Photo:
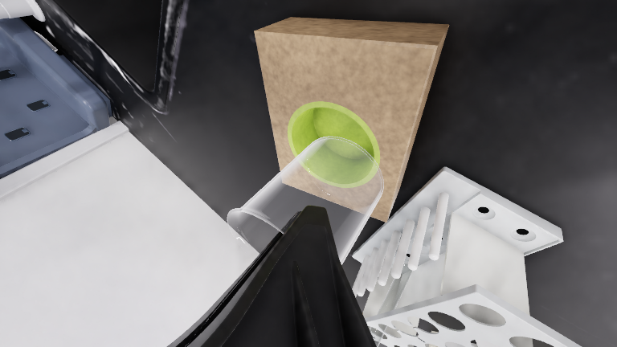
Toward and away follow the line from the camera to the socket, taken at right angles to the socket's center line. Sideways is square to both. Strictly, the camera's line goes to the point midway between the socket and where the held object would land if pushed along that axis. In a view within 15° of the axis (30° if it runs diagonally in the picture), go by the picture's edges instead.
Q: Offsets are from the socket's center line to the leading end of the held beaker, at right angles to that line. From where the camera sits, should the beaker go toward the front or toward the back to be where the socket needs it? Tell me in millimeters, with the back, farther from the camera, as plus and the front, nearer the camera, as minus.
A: -9.4 mm
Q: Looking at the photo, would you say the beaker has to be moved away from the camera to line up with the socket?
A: No
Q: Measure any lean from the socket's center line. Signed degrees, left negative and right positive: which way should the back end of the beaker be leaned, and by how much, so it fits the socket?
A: +4°
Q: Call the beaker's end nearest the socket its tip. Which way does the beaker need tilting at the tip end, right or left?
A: Left
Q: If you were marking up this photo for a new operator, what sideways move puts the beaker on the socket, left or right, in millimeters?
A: Left, 19.7 mm
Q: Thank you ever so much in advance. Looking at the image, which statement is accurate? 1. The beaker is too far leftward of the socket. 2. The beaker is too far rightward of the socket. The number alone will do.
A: 2
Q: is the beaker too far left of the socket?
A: no
